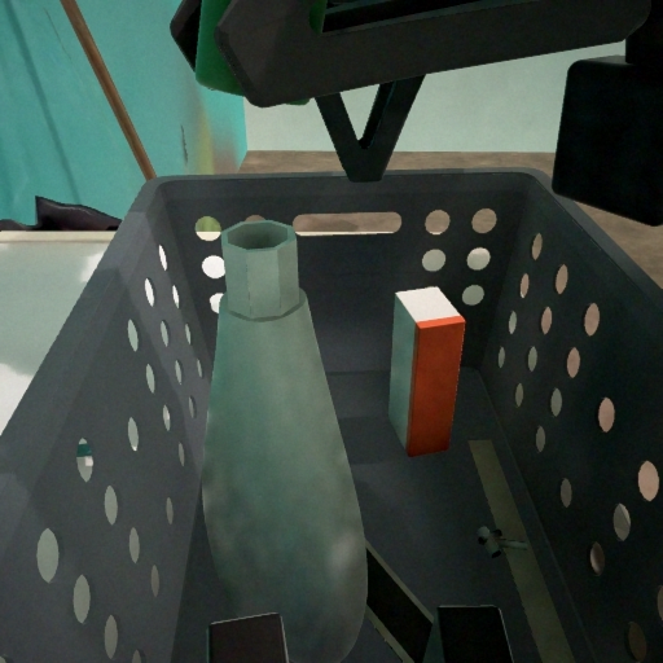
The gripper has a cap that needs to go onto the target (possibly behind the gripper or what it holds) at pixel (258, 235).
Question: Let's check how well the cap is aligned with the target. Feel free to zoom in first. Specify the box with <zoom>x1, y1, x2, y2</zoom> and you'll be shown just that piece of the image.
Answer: <zoom>130, 30, 450, 350</zoom>
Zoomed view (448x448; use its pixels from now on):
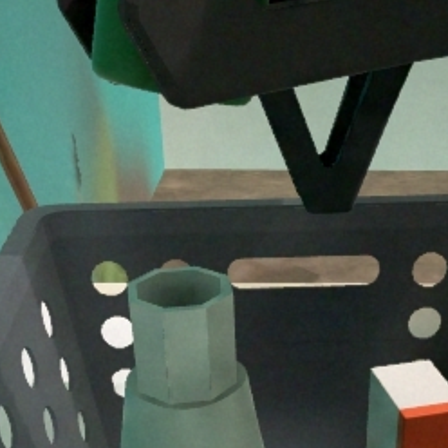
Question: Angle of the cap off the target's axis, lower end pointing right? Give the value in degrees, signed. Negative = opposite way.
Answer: -13
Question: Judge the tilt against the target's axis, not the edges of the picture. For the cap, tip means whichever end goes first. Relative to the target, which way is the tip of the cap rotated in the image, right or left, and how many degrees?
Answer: Left, 13 degrees
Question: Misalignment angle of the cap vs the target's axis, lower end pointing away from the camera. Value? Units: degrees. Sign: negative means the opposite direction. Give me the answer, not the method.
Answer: -9
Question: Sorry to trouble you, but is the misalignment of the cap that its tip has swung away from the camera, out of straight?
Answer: No
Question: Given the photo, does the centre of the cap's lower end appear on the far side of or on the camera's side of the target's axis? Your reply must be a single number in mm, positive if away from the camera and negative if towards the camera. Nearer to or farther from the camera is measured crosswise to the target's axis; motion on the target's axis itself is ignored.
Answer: -3
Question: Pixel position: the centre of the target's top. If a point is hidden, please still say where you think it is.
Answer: x=179, y=288
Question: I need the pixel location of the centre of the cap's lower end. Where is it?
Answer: x=171, y=92
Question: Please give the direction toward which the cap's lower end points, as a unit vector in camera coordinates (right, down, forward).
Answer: [-0.19, 0.91, 0.38]
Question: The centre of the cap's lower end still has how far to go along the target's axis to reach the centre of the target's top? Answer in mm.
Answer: 31 mm
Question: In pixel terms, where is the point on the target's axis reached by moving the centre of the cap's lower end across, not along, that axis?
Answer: x=164, y=88
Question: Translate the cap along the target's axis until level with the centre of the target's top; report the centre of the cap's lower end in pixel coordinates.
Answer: x=186, y=294
